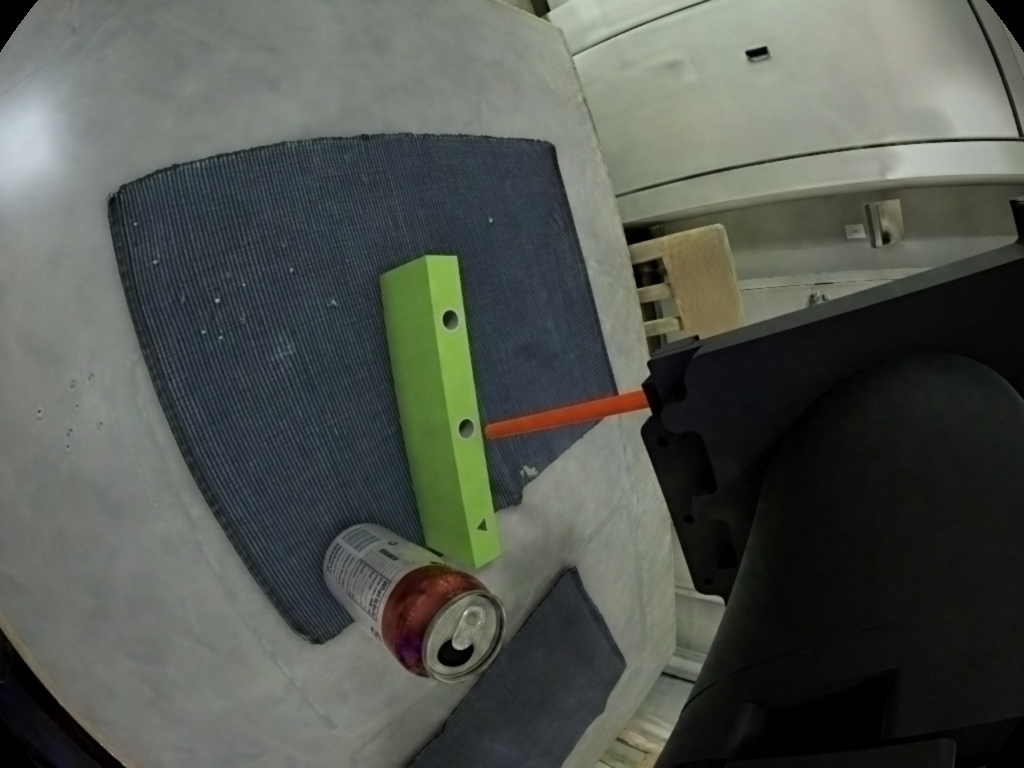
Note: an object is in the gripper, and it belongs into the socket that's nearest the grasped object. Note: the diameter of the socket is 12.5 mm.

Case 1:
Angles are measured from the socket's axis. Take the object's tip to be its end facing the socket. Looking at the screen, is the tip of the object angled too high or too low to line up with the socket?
Too low

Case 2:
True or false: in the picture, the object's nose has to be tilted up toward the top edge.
True

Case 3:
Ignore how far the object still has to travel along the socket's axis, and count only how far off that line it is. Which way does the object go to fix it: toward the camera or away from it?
Toward the camera, 1.9 mm.

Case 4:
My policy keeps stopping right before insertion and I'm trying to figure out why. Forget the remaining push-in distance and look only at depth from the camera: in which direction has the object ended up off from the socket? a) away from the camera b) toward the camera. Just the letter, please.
a

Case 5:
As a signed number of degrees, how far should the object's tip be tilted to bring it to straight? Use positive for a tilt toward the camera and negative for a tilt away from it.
+4°
